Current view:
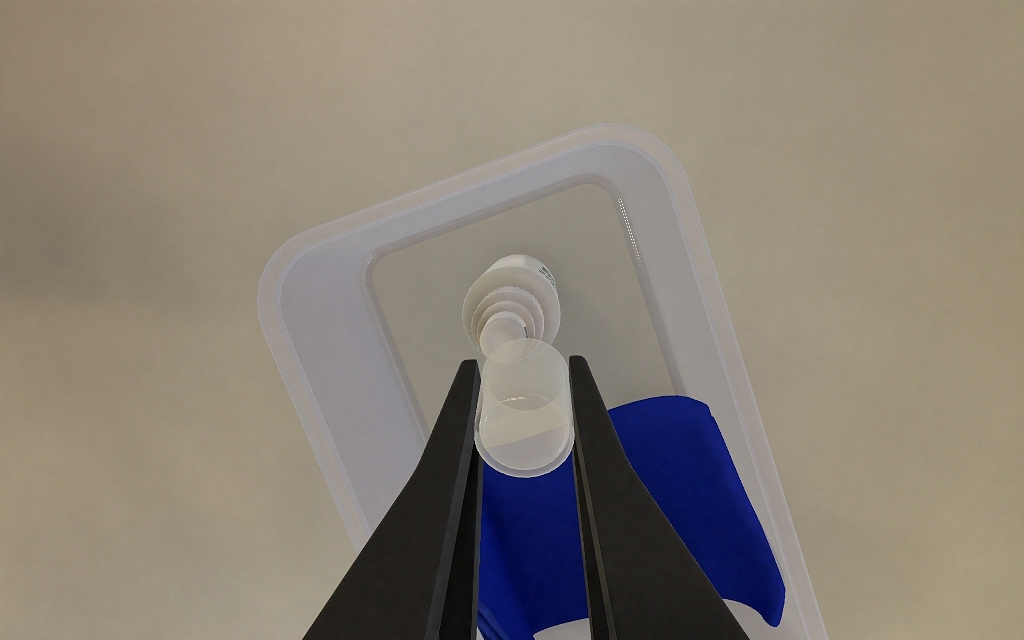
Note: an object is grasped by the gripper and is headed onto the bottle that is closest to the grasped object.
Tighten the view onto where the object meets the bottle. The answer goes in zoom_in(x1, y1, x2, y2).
zoom_in(410, 280, 580, 450)
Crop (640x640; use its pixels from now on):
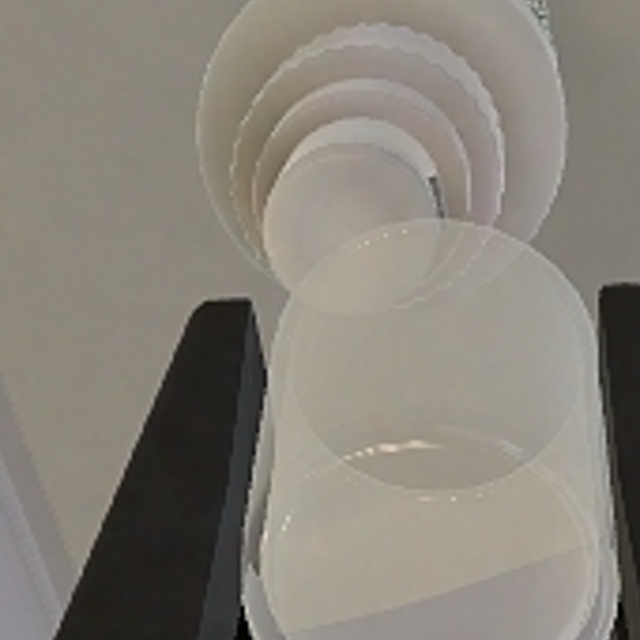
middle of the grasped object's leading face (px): (435, 362)
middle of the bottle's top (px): (349, 232)
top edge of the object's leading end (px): (435, 214)
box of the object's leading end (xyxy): [273, 216, 597, 501]
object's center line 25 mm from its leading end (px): (429, 578)
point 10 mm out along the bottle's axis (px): (340, 260)
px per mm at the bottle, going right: 13.0
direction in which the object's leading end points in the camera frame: [0.03, -0.40, 0.92]

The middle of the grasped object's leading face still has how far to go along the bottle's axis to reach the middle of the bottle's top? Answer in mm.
Can't tell exactly from nearly end-on: about 10 to 28 mm. A look from the side would help.
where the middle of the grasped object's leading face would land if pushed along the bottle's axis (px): (443, 279)

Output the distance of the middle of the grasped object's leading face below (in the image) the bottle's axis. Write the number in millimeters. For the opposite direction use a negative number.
3.6

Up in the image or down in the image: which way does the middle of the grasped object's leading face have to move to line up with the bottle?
up

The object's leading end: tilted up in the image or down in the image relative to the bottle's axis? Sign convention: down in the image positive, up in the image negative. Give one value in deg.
-14

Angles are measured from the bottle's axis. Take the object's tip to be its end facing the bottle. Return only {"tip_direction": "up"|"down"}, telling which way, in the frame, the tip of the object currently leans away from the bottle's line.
{"tip_direction": "up"}
